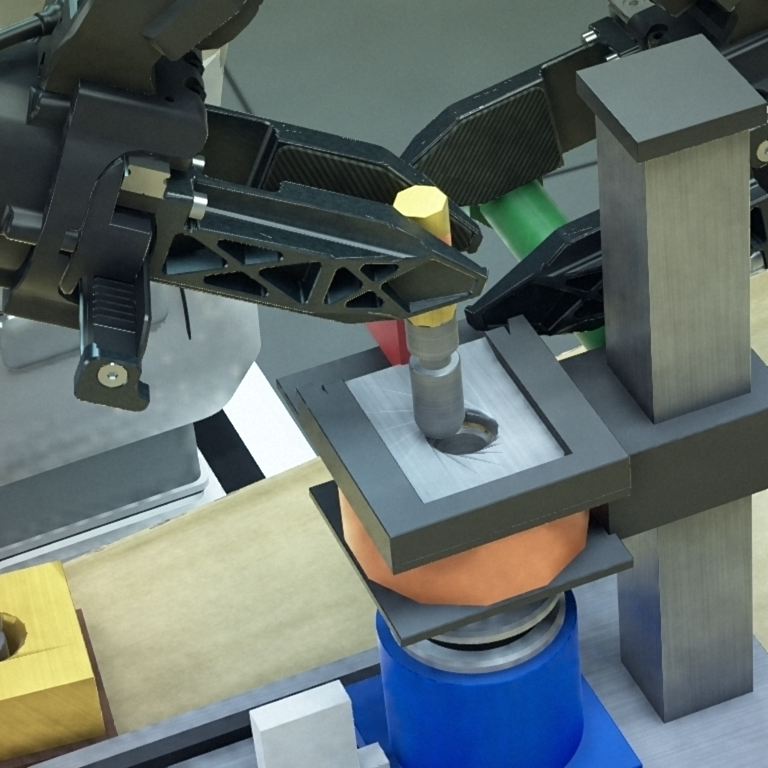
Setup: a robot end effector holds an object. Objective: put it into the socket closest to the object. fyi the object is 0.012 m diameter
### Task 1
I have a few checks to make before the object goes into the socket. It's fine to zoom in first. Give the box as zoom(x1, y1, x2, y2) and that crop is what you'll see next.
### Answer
zoom(290, 260, 520, 490)
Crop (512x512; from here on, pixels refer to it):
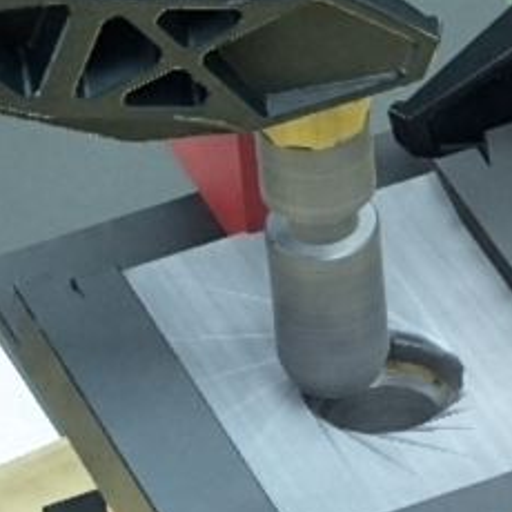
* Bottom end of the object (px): x=335, y=368
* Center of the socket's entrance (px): x=380, y=380
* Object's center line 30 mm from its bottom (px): x=314, y=148
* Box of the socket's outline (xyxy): [304, 330, 457, 430]
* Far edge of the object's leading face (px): x=332, y=335
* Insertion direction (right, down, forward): [0.08, 0.77, 0.63]
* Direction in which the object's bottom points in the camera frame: [0.08, 0.76, 0.64]
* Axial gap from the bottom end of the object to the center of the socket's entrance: 0.9 mm
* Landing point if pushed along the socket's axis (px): x=335, y=374
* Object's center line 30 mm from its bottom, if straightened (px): x=314, y=146

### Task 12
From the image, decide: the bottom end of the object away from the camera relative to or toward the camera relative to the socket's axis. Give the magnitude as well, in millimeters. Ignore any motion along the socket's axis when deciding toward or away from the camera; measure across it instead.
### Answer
Away, 1.6 mm

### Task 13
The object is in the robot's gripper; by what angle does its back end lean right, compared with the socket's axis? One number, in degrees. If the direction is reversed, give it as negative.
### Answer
0.1
